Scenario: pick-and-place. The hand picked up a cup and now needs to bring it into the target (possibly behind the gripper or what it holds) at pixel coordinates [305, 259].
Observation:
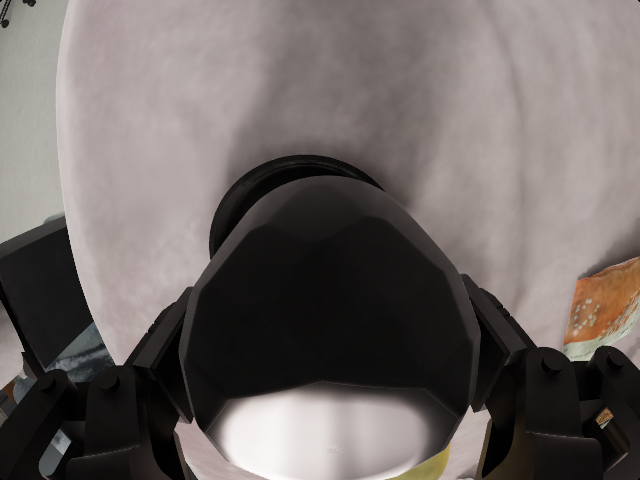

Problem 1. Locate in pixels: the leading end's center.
[327, 277]

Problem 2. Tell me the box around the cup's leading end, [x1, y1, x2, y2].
[228, 175, 424, 350]

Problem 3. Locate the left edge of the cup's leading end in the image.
[228, 271]

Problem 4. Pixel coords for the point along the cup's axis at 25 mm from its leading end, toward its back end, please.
[328, 318]

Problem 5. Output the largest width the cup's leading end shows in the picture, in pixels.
196

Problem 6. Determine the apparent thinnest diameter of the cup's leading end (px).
173

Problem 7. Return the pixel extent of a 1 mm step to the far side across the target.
2.3

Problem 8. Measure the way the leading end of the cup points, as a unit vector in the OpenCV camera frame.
[0.00, -0.37, 0.93]

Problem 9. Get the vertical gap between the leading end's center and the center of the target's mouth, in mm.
10.1

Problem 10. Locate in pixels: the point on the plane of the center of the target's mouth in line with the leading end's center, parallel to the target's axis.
[326, 266]

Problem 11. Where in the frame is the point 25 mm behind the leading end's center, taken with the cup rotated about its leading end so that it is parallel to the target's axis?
[328, 315]

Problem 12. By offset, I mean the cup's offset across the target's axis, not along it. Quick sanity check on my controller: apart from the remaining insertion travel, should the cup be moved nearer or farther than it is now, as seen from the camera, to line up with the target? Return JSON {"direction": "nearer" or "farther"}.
{"direction": "nearer"}

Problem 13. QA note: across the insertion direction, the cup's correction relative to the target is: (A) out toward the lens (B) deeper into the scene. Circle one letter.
A

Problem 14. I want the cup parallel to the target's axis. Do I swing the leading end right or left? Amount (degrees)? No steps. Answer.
0°

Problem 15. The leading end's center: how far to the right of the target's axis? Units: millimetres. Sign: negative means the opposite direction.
8.7

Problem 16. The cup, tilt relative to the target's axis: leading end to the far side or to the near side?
near side

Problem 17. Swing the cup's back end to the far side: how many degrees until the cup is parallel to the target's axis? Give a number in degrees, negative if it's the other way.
-2
